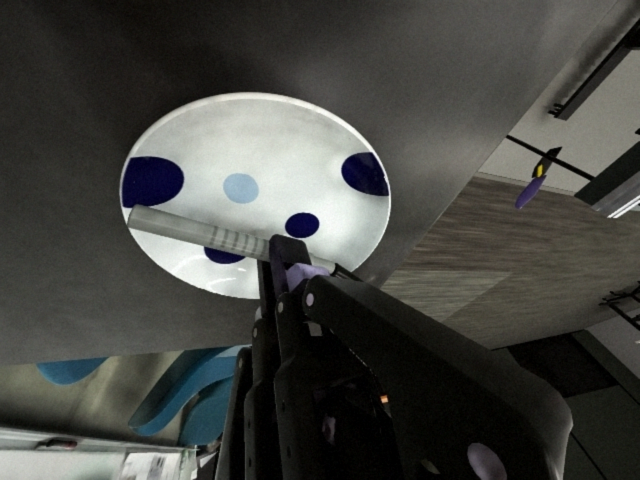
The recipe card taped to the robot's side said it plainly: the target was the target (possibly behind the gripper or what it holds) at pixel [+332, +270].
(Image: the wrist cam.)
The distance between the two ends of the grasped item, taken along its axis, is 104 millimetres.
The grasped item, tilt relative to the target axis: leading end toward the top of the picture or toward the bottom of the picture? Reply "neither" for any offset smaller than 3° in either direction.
up
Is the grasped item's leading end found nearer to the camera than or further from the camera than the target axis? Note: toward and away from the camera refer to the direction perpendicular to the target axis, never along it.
nearer
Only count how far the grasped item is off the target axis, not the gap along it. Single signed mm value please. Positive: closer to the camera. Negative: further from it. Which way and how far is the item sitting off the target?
5.8
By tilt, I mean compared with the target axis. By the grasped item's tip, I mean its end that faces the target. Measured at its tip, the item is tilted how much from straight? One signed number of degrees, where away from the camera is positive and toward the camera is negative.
+5°
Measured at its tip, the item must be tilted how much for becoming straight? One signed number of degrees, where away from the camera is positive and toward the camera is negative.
-5°
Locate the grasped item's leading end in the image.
[330, 267]
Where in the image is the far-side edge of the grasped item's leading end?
[327, 265]
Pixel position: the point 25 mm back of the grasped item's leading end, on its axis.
[299, 259]
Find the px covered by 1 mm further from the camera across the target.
0.8
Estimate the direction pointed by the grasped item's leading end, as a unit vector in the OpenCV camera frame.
[0.79, 0.27, 0.55]
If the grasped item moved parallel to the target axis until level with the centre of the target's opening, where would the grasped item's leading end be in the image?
[337, 271]
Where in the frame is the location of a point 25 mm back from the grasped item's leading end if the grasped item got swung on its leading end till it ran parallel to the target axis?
[303, 248]
